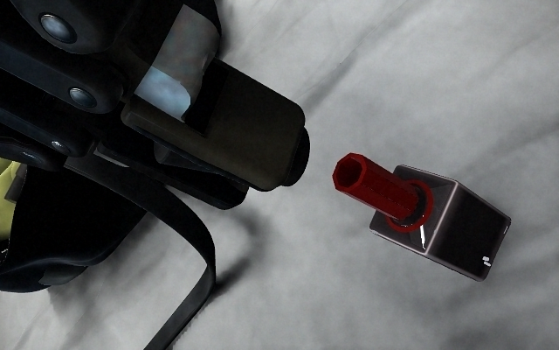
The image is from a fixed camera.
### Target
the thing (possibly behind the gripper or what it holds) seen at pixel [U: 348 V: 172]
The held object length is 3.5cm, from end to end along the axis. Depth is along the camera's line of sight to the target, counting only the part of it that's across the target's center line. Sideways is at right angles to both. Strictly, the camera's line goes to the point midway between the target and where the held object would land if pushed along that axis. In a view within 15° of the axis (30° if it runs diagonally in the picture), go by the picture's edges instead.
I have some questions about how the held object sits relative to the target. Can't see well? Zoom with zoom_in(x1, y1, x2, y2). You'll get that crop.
zoom_in(260, 100, 400, 240)
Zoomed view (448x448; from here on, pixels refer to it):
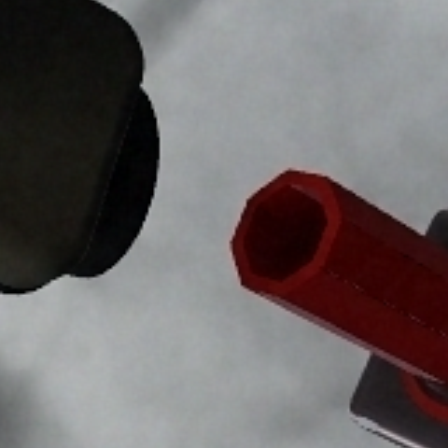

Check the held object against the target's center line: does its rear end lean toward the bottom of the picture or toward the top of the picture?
Down

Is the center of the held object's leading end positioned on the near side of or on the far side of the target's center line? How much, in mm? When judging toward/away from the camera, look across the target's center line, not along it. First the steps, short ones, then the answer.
Leading end at (103, 177), target at (284, 231)
Gap along the axis ≈ 22.8 mm
Pushed straight on, it lands at (276, 269)
Its miss has a component of 11.1 px to the near side
Scale that way ≈ 7.82 px/mm
Offset = 11.1 / 7.82 = 1.4 mm
=> 1.4 mm to the near side

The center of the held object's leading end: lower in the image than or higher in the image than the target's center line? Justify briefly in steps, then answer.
Leading end at (103, 177), target at (284, 231)
Gap along the axis ≈ 22.8 mm
Pushed straight on, it lands at (276, 269)
Its miss has a component of 36.7 px toward the bottom of the picture
Scale that way ≈ 10.93 px/mm
Offset = 36.7 / 10.93 = 3.4 mm
=> Lower

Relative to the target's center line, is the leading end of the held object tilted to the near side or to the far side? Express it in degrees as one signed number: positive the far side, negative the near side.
-7

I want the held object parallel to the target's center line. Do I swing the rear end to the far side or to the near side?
Near side

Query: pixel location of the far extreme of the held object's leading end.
(59, 150)

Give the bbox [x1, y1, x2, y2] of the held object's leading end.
[50, 77, 161, 278]

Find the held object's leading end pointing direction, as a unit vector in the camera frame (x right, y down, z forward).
[0.85, 0.17, 0.49]

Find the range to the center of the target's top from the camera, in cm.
14.7 cm

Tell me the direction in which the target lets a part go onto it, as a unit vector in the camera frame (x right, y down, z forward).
[0.71, 0.34, 0.62]
